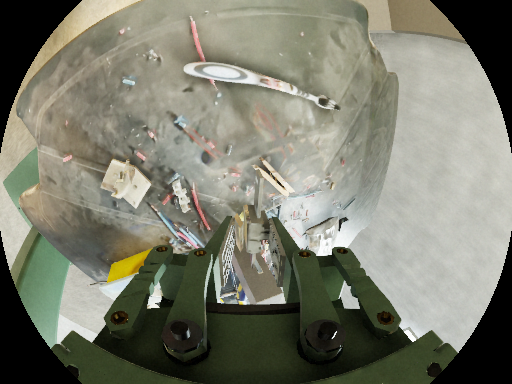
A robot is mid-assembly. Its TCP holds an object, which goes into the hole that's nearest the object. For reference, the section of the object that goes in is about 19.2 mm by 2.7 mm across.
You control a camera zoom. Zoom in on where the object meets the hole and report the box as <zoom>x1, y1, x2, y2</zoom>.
<zoom>180, 200, 300, 320</zoom>
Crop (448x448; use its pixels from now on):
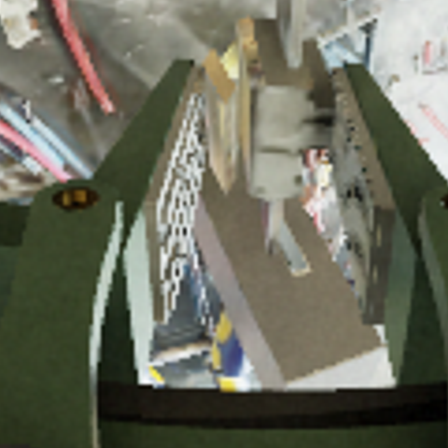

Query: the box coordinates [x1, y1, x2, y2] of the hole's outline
[267, 216, 308, 271]

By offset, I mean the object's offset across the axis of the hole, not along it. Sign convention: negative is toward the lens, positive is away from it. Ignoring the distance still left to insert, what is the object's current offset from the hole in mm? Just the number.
-11.7

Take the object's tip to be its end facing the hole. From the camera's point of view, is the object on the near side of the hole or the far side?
The near side.

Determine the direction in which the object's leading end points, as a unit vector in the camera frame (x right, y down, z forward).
[-0.06, 0.89, 0.45]

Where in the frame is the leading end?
(267, 230)

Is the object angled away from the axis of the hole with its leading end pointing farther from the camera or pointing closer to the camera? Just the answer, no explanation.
closer

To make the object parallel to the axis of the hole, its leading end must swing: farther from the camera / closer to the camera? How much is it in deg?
farther, 6°

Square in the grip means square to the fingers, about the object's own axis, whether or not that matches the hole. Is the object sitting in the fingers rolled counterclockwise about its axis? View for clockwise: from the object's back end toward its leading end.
yes

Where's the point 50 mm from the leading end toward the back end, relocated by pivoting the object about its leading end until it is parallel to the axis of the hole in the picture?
(277, 107)

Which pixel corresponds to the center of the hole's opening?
(286, 243)

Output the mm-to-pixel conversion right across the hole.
3.1

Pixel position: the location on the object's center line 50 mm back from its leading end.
(276, 93)

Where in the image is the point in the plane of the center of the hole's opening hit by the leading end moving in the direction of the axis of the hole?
(264, 271)

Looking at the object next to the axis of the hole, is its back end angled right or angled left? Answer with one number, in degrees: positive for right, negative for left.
-1

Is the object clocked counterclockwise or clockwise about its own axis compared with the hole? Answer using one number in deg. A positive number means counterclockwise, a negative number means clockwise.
-14

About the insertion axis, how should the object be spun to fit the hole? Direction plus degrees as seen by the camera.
CCW 14°
